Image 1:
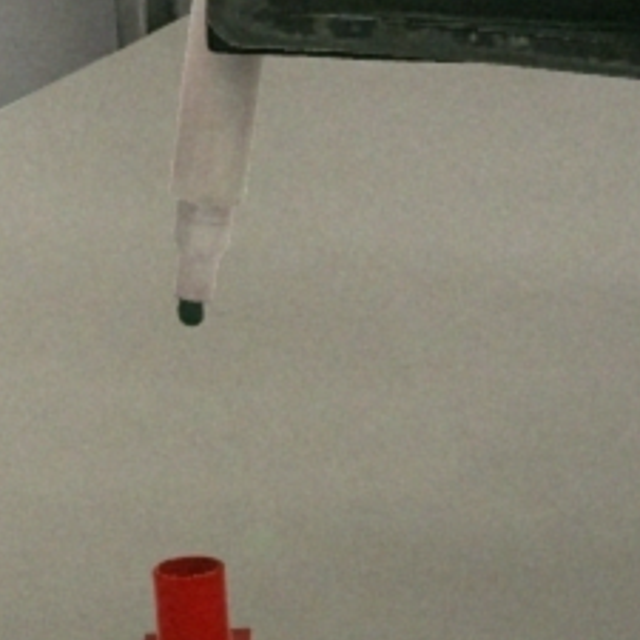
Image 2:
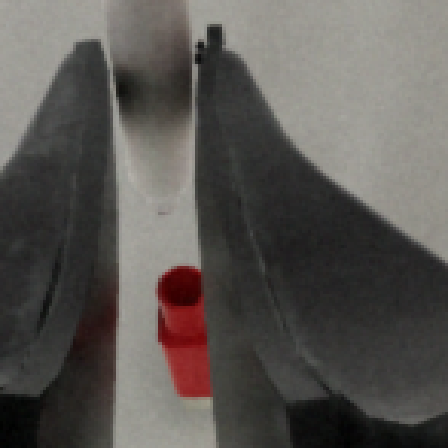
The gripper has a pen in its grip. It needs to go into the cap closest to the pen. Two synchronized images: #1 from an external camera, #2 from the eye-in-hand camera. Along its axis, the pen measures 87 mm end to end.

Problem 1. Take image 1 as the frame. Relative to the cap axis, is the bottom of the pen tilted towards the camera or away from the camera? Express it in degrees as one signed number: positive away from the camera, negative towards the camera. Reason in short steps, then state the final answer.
If it were straight, the pen would be seen about 75° from end-on
It's seen about 79° from end-on
Its tail end leans 79 - 75 = 4° away from the camera, so its bottom points towards the camera
Final answer: -4
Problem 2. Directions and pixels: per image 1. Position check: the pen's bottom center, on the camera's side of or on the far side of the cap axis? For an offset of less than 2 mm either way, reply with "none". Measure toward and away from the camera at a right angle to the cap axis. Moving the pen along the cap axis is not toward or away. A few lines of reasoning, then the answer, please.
Image 1: bottom at [189, 326], cap at [188, 566]
Image 2: bottom at [164, 207], cap at [182, 287]
Let g be the gap along the axis, d the offset away from image 1's camera, and s the offset to the right in image 1
s ≈ 2.6 mm
In image 1 it looks 28.6 mm out along the axis: 0.95 g + 0.31 d = 28.6
In image 2 it looks 0.2 mm across the axis (right is positive): 0.99 d - 0.12 s = 0.2
Solving: g = 29.9 mm, d = 0.5 mm
Final answer: none
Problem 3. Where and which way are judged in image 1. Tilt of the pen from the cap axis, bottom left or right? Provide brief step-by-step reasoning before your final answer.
Bottom at [189, 326]
30 mm back along its center line: [221, 80]
If it were straight, that would be at [168, 82]
The difference has a component of 53.3 px right
At about 8.41 px/mm, that's 53.3 / 8.41 = 6.3 mm
Its tail end leans asin(6.3 / 30) = 12° that way, so its bottom points left
Final answer: left
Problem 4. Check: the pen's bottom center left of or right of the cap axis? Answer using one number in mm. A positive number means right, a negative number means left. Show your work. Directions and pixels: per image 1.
Bottom at [189, 326], cap at [188, 566]
Gap along the axis ≈ 30.0 mm
Pushed straight in, it lands at [209, 563]
Its miss has a component of 21.1 px right
Scale that way ≈ 8.21 px/mm
Offset = 21.1 / 8.21 = 2.6 mm
Final answer: 2.6
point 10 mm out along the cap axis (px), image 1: [181, 488]
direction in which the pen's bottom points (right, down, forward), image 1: [-0.13, 0.98, 0.17]
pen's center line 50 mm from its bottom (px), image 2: [150, 52]
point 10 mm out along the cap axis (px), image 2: [175, 259]
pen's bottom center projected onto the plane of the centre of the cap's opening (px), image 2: [186, 299]
